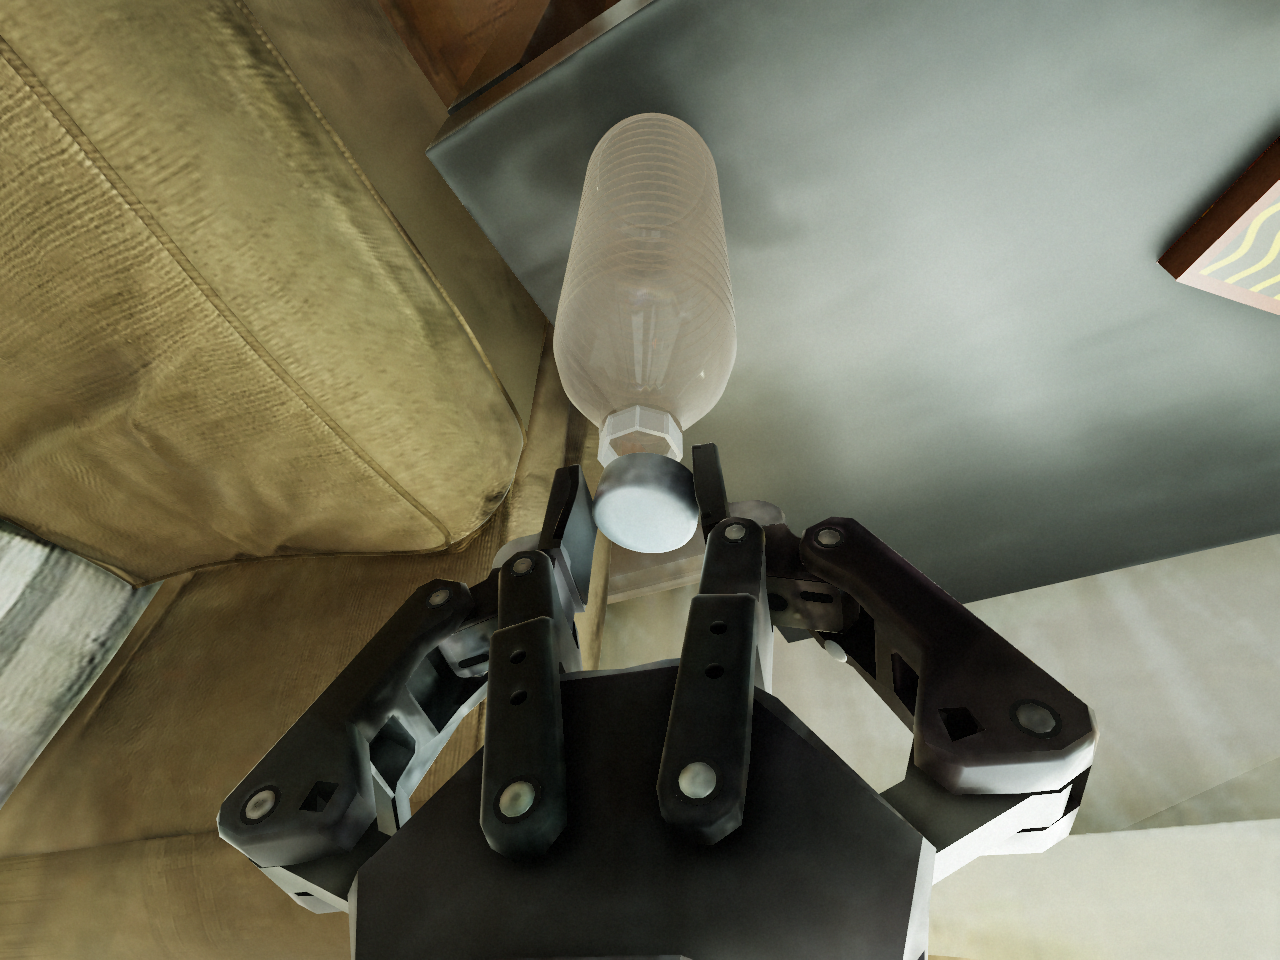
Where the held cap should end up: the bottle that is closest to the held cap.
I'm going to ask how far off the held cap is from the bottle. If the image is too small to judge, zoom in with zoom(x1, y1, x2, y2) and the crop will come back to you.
zoom(570, 380, 750, 560)
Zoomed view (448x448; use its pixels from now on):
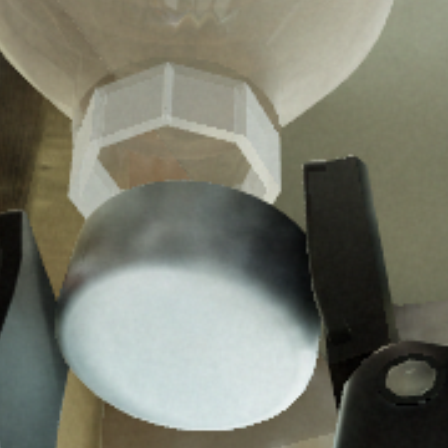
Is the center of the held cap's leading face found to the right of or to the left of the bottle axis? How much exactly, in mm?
3 mm right
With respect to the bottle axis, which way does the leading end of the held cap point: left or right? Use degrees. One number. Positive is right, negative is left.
+10
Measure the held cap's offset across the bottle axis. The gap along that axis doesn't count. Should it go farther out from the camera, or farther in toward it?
Farther in toward the camera, 8 mm.
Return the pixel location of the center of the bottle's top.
(173, 193)
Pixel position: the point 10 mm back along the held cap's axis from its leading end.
(185, 334)
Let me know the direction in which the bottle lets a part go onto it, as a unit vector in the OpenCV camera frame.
[0.02, -0.74, 0.68]
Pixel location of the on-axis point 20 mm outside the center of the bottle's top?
(169, 325)
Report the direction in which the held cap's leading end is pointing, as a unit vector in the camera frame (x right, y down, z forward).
[0.19, -0.70, 0.69]
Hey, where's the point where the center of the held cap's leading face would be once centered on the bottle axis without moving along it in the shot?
(172, 225)
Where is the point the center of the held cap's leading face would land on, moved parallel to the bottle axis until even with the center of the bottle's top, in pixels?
(200, 239)
